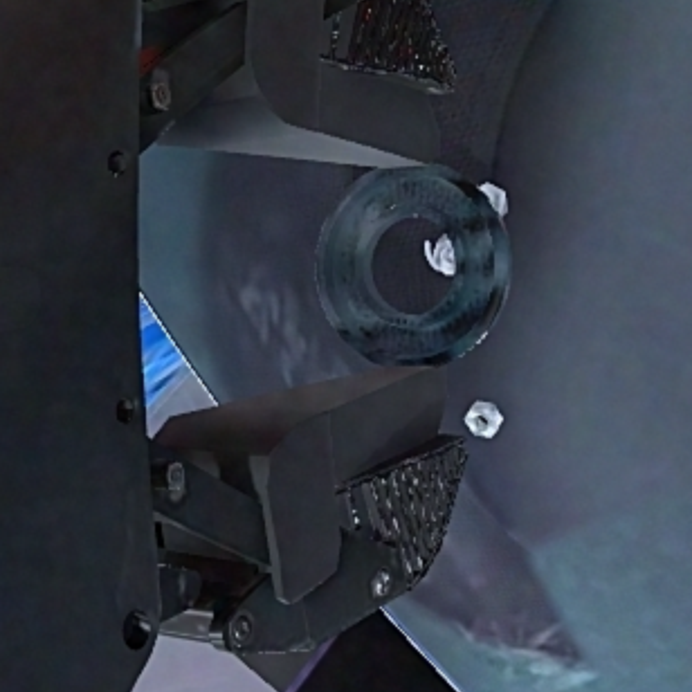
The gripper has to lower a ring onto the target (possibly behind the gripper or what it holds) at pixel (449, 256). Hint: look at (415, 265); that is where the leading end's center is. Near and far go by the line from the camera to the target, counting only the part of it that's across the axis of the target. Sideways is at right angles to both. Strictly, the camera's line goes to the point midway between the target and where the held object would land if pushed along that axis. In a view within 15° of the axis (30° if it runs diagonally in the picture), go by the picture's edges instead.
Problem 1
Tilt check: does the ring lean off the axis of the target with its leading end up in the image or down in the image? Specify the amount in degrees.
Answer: down, 12°

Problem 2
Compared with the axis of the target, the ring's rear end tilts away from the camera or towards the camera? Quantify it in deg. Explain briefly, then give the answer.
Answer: Leading end at (415, 265)
10 mm back along its center line: (399, 265)
If it were straight, that would be at (394, 280)
The difference has a component of 11.3 px towards the camera
At about 3.55 px/mm, that's 11.3 / 3.55 = 3.2 mm
Its rear end leans asin(3.2 / 10) = 19° that way, so its leading end points away from the camera
Answer: towards, 19°

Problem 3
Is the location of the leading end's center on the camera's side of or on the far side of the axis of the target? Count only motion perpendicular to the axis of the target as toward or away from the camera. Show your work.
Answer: Leading end at (415, 265), target at (449, 256)
Gap along the axis ≈ 10.7 mm
Pushed straight on, it lands at (437, 250)
Its miss has a component of 6.3 px away from the camera
Scale that way ≈ 3.39 px/mm
Offset = 6.3 / 3.39 = 1.9 mm
Answer: far side
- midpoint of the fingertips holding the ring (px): (434, 264)
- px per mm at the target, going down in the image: 4.1
